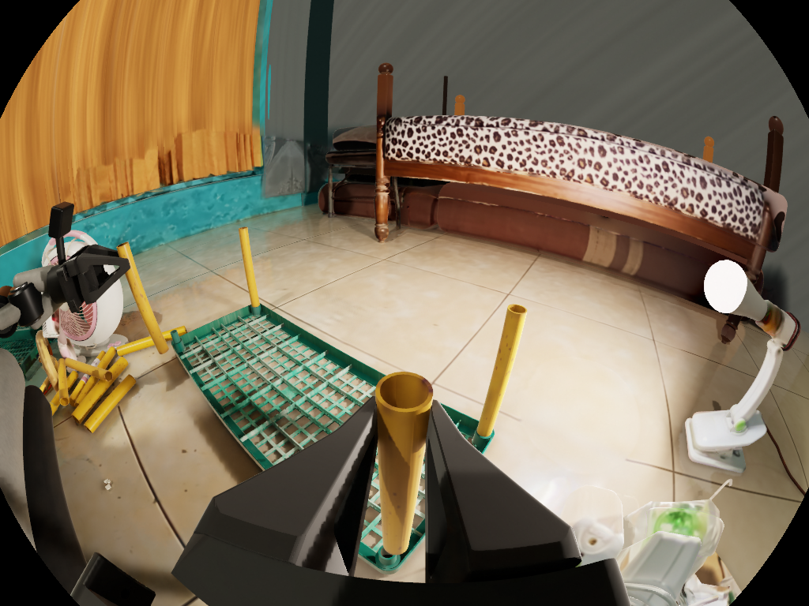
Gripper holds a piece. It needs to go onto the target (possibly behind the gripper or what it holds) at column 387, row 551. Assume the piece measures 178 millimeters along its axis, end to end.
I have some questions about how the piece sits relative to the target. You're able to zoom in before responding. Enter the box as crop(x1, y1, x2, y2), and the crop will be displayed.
crop(330, 500, 430, 600)
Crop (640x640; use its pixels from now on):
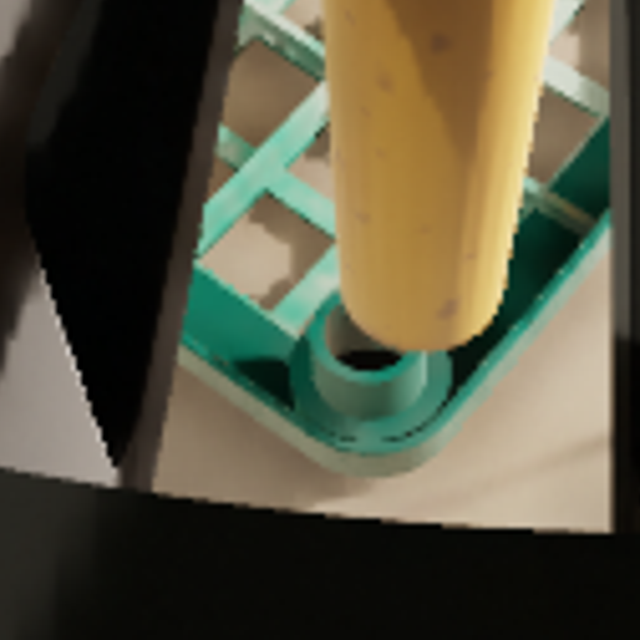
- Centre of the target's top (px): (367, 332)
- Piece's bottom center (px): (421, 281)
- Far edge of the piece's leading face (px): (420, 211)
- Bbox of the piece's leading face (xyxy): [339, 211, 502, 352]
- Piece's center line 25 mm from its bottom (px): (424, 223)
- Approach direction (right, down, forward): [-0.03, 0.89, 0.46]
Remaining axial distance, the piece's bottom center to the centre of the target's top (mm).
Can't tell exactly at this size: about 11 to 42 mm. A closer look would settle it.
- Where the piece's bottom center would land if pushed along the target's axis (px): (418, 347)
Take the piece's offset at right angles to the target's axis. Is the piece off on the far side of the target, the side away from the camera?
No
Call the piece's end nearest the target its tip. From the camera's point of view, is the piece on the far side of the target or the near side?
The near side
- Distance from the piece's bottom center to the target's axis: 7 mm
